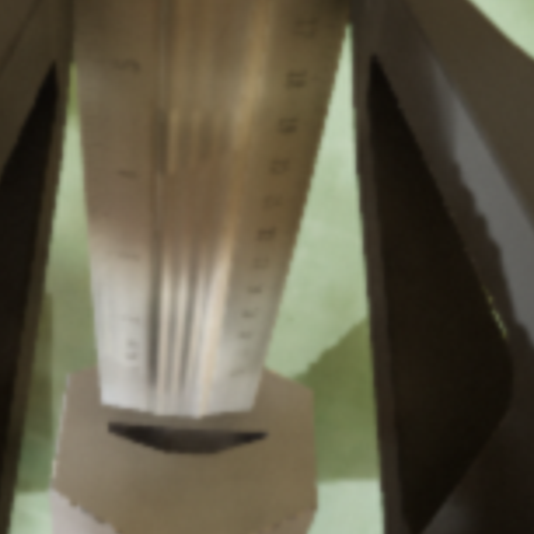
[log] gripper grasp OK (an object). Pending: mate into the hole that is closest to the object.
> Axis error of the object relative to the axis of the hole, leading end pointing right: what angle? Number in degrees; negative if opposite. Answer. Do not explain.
0
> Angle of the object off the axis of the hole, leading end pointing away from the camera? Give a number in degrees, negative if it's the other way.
12
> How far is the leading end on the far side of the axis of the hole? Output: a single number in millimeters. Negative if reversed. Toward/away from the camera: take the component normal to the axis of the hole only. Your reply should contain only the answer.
-0.5
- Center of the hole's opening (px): (187, 441)
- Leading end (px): (176, 410)
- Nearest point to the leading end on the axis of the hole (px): (191, 409)
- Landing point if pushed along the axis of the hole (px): (173, 441)
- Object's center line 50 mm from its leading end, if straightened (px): (192, 274)
